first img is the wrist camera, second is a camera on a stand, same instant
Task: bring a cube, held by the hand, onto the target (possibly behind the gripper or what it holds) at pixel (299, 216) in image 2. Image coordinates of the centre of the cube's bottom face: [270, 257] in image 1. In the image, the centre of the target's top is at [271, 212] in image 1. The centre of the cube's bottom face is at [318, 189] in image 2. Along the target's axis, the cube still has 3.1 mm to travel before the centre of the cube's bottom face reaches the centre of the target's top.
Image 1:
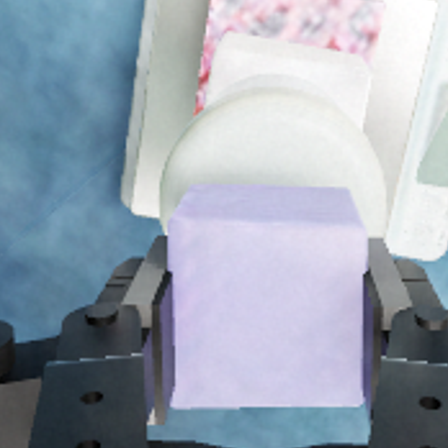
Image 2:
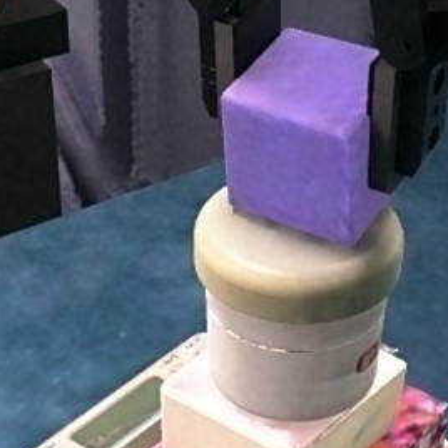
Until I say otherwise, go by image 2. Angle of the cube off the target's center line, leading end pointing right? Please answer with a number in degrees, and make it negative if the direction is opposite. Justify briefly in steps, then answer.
Leading end at [318, 189]
30 mm back along its center line: [318, 95]
If it were straight, that would be at [324, 88]
The difference has a component of 6.4 px left
At about 3.99 px/mm, that's 6.4 / 3.99 = 1.6 mm
Its tail end leans asin(1.6 / 30) = 3° that way, so its leading end points right
=> 3
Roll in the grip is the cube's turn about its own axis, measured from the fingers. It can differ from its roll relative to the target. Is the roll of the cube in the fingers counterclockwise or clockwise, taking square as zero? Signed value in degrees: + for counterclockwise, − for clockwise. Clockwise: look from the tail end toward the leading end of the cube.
1
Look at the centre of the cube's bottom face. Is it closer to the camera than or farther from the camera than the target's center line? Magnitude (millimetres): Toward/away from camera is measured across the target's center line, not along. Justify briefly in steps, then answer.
Image 2: leading end at [318, 189], target at [299, 216]
Image 1: leading end at [270, 257], target at [271, 212]
Let g be the gap along the axis, d the offset away from image 2's camera, and s the offset to the right in image 2
s ≈ 4.6 mm
In image 2 it looks 7.4 mm out along the axis: 0.84 g + 0.55 d = 7.4
In image 1 it looks 10.4 mm out along the axis: 0.38 g + 0.83 d + 0.42 s = 10.4
Solving: g = 3.0 mm, d = 8.8 mm
=> 8.8 mm farther
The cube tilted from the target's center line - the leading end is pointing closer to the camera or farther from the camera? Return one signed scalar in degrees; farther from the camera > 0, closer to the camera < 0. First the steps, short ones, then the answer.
If it were straight, the cube would be seen about 58° from end-on
It's seen about 51° from end-on
Its tail end leans 58 - 51 = 7° closer to the camera, so its leading end points farther from the camera
=> 7
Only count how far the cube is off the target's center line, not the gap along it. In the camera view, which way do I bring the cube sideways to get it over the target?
To the left
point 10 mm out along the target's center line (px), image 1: [271, 229]
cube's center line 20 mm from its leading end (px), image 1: [269, 288]
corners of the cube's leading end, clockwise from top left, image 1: [187, 183], [351, 181], [351, 330], [191, 330]
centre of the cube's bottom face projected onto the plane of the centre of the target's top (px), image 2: [318, 199]
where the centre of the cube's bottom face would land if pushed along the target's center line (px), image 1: [270, 251]
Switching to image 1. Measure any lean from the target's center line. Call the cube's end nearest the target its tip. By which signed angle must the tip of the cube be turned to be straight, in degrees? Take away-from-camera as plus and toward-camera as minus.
-7°
